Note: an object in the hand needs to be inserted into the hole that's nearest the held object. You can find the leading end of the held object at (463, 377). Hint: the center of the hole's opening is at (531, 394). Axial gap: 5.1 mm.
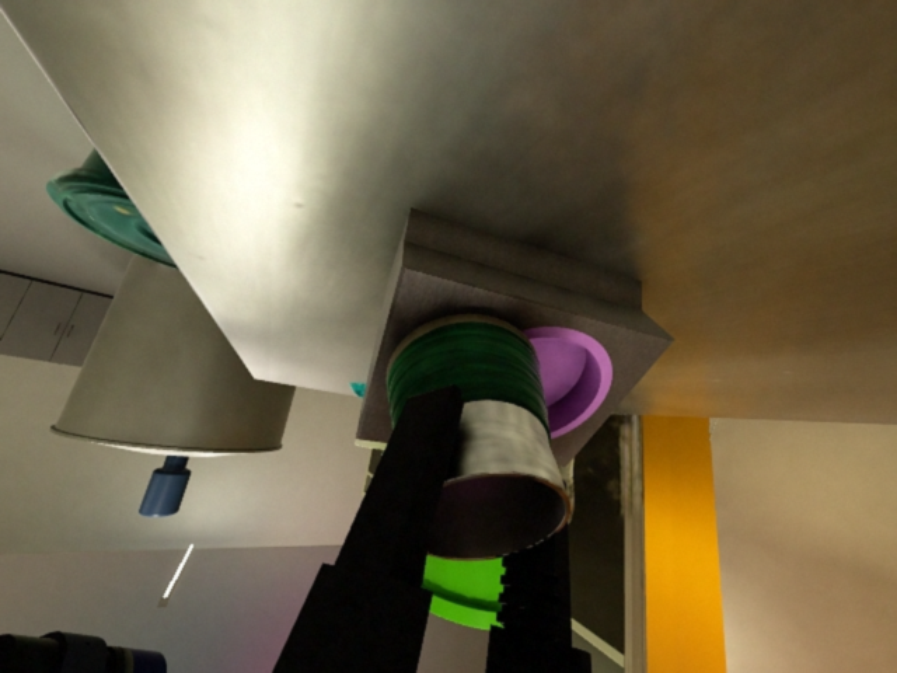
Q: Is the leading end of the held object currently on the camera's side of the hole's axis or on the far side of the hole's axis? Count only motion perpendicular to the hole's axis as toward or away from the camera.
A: Camera's side
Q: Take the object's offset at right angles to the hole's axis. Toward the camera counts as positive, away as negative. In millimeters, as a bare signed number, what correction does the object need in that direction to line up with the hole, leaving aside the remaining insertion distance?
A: -25.0
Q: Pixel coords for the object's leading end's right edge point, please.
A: (537, 357)
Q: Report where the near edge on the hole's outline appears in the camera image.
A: (519, 341)
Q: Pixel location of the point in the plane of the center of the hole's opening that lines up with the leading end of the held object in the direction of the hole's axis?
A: (461, 369)
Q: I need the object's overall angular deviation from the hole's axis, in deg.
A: 1.0 degrees
